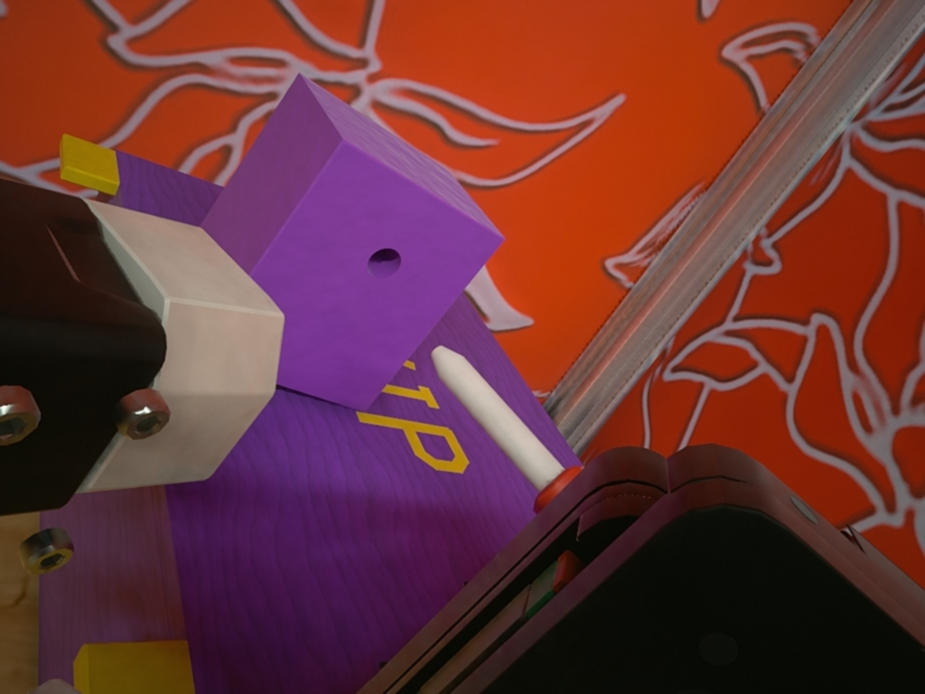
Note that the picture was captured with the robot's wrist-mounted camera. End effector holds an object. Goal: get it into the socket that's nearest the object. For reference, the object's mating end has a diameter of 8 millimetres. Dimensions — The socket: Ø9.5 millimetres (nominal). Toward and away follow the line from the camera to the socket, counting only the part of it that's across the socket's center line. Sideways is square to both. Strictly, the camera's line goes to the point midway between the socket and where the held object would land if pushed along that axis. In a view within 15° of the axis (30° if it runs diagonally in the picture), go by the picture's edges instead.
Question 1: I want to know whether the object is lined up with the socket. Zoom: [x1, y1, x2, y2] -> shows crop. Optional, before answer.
[330, 180, 600, 450]
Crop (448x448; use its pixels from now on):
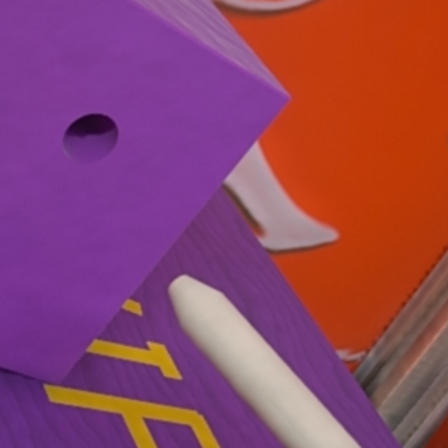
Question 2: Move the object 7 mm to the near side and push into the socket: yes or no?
No. Tilt the object's tail end 10.2° left and 22.8° to the near side, pivoting on its leading end. Then make that move, and guide it straight in.
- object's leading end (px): (176, 282)
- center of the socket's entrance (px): (90, 138)
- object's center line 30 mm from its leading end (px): (308, 432)
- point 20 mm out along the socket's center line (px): (132, 209)
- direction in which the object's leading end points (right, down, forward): [-0.63, -0.70, 0.34]
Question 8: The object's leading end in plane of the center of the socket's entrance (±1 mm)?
no
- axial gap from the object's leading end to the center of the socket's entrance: 31 mm
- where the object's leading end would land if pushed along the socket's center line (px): (109, 169)
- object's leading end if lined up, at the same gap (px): (157, 252)
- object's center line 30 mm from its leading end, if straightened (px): (259, 422)
